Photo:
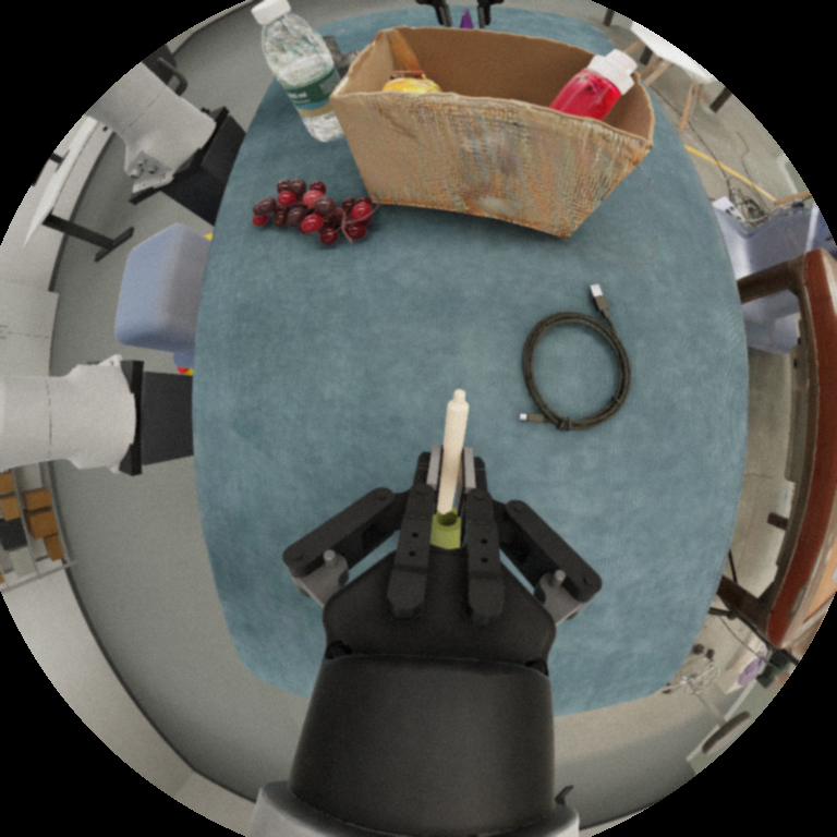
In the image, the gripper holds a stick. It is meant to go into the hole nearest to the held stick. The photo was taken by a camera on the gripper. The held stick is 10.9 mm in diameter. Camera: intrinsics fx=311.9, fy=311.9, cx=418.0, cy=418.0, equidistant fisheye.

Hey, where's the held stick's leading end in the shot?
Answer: (443, 512)

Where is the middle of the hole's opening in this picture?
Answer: (447, 518)

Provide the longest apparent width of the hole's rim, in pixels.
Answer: 21

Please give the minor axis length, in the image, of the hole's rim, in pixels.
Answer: 15

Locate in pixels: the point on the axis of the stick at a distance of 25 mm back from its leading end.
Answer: (446, 489)

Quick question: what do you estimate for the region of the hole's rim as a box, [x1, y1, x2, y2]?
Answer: [436, 510, 457, 526]

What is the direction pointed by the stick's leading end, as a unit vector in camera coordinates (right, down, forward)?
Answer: [-0.03, 0.80, 0.60]

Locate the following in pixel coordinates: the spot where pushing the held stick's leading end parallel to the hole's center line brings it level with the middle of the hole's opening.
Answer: (442, 521)

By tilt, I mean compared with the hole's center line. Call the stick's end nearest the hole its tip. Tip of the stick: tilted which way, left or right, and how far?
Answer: 4° to the left

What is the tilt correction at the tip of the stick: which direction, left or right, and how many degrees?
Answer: Right, 4°

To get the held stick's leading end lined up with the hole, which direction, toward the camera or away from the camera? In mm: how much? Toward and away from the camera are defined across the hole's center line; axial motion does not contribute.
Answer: 3.3 mm away

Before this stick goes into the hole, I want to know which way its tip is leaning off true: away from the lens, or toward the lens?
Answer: Away from the lens

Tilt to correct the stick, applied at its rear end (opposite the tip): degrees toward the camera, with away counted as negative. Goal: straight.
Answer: -7°

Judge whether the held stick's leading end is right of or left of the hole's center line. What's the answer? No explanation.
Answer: left

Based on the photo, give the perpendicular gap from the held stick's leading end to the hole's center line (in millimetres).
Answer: 4.4
